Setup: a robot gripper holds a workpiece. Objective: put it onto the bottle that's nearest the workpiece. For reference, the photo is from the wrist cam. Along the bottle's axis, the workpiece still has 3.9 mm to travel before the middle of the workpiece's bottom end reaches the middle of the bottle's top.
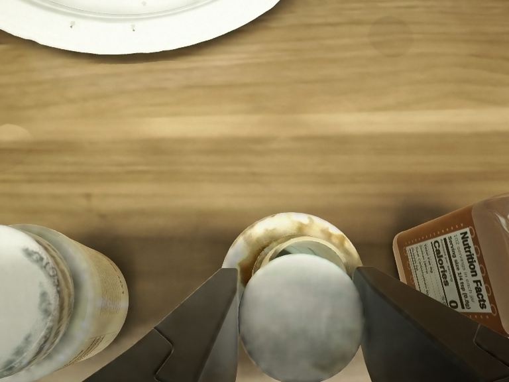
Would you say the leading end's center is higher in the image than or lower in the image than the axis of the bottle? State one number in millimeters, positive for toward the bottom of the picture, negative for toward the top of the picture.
8.9
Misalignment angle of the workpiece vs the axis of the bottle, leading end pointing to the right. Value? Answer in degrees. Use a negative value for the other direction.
4
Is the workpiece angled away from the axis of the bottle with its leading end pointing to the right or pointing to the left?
Right
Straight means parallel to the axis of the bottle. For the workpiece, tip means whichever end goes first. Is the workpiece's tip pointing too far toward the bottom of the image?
Yes
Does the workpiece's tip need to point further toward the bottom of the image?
No
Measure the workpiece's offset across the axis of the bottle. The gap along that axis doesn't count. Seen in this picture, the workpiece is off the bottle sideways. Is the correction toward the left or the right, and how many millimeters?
Toward the right, 3.6 mm
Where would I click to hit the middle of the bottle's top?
(308, 280)
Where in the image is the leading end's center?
(297, 319)
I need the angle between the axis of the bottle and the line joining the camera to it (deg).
11
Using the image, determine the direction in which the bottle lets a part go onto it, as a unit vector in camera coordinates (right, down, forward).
[-0.08, 0.23, 0.97]
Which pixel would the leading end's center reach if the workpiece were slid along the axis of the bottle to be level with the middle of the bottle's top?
(294, 319)
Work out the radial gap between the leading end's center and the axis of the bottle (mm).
9.6
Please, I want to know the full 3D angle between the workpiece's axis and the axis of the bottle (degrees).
7
